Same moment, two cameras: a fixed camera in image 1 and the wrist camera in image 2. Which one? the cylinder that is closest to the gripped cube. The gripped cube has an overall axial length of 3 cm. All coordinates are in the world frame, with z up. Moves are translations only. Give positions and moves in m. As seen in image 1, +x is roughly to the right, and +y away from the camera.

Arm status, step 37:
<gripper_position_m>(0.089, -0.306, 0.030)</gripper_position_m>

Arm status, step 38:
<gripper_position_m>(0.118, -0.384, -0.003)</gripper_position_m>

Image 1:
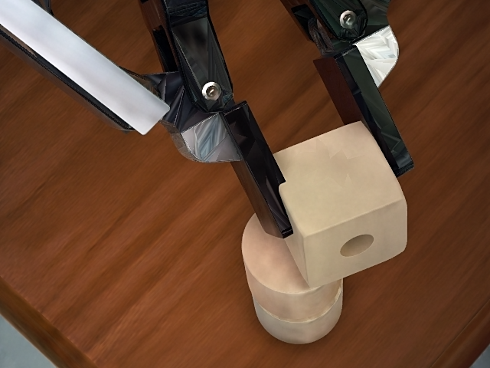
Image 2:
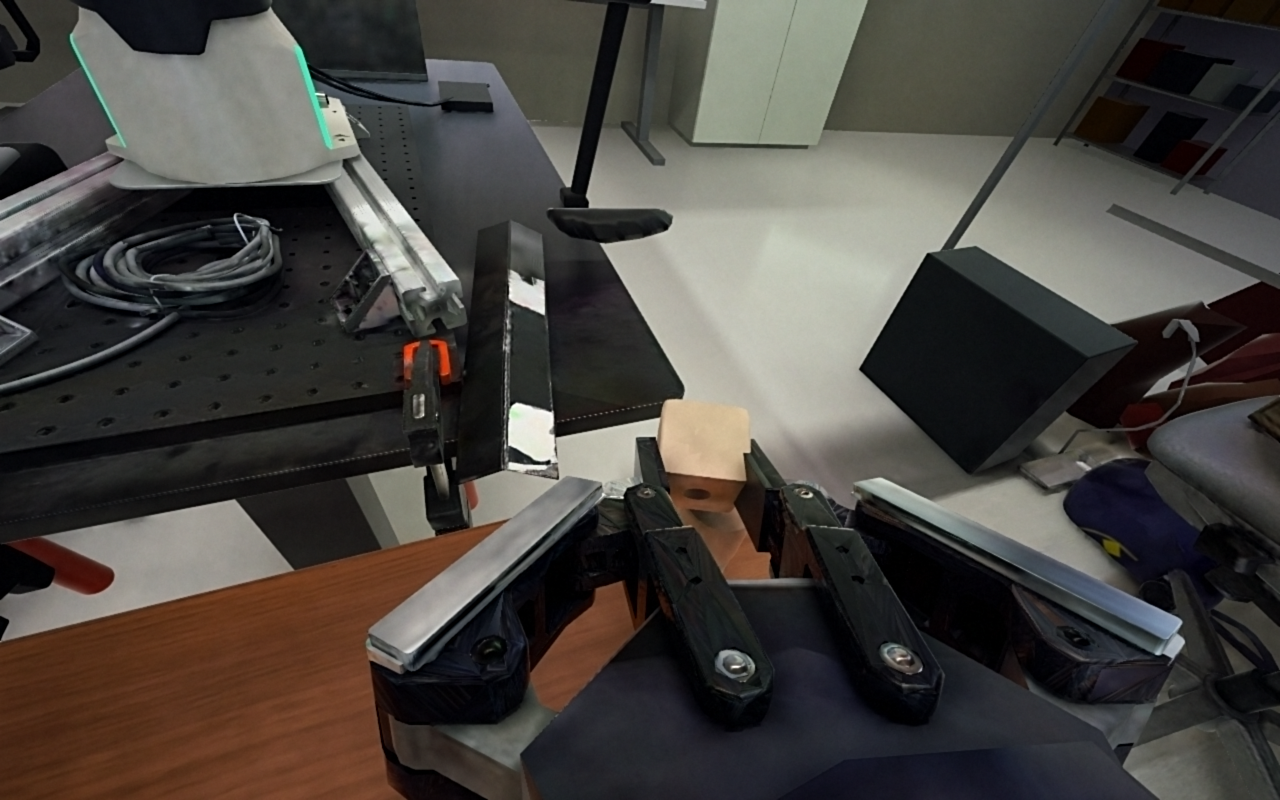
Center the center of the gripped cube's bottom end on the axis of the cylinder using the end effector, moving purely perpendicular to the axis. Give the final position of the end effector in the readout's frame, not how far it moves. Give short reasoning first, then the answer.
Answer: Now at (0.118, -0.384, -0.003)
Move by (-0.013, -0.002, 0.000)
x: 0.118 - 0.013 = 0.105
y: -0.384 - 0.002 = -0.386
z: -0.003 + 0.000 = -0.003
Answer: (0.105, -0.386, -0.003)
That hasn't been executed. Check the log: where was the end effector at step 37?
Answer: (0.089, -0.306, 0.030)
